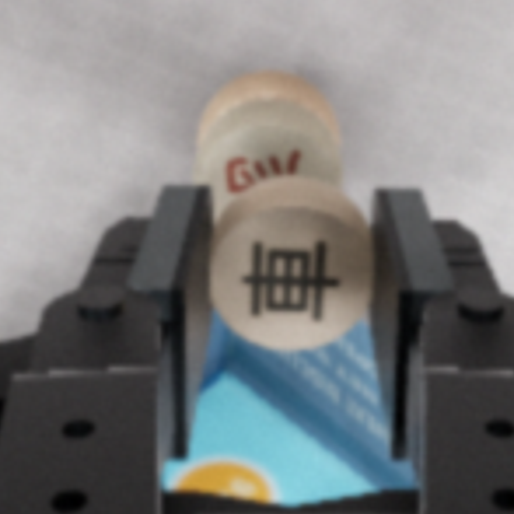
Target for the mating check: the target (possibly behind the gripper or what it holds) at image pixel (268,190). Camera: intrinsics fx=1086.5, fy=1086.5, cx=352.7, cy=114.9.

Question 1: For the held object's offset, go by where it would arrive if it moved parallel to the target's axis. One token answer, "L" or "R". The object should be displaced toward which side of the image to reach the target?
L

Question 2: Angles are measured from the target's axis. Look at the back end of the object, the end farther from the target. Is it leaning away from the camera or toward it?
Toward it

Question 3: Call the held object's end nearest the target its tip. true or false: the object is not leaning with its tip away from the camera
false
